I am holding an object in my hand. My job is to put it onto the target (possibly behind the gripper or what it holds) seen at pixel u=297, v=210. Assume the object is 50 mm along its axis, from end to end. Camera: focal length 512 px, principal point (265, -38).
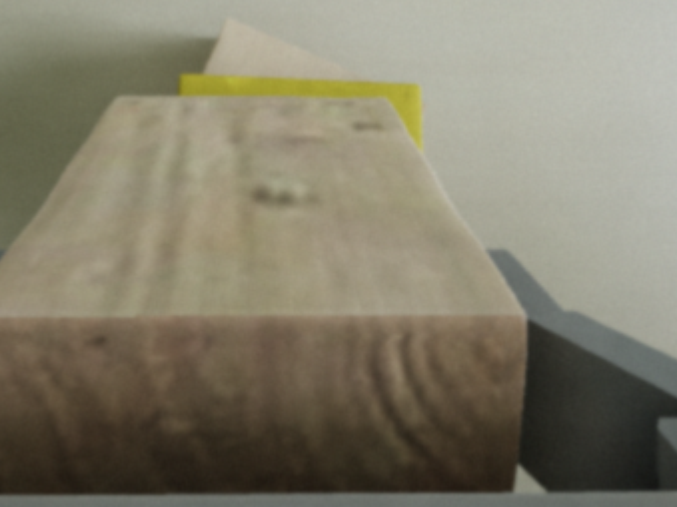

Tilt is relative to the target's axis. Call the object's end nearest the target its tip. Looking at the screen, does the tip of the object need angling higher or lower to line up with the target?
Lower
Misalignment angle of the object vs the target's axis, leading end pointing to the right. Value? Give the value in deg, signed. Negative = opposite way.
+1
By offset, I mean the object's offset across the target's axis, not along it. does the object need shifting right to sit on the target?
yes
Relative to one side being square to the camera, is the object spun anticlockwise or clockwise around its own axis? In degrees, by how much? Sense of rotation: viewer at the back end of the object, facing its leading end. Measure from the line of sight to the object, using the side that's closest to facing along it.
anticlockwise, 1 deg
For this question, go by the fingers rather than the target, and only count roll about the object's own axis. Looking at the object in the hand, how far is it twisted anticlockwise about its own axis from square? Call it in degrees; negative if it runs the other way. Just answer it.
0
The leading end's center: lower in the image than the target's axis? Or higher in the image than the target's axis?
higher
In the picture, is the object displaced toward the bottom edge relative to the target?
No
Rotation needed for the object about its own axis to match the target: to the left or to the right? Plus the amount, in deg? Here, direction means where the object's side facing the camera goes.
right, 2 deg
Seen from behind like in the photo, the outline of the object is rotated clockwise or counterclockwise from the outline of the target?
counterclockwise
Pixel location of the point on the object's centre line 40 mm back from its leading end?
(246, 444)
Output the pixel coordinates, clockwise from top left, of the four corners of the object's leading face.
(116, 93), (386, 95), (376, 338), (122, 339)
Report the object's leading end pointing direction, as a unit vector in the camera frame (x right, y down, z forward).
[-0.02, -0.12, 0.99]
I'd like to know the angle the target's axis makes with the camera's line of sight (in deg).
13 deg
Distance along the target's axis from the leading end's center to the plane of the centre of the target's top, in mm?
Unclear from nearly end-on: roughly 18 to 32 mm. A look from the side would help.
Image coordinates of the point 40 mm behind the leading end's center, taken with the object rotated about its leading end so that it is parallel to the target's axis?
(250, 307)
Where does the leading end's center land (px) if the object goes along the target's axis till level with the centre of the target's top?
(251, 197)
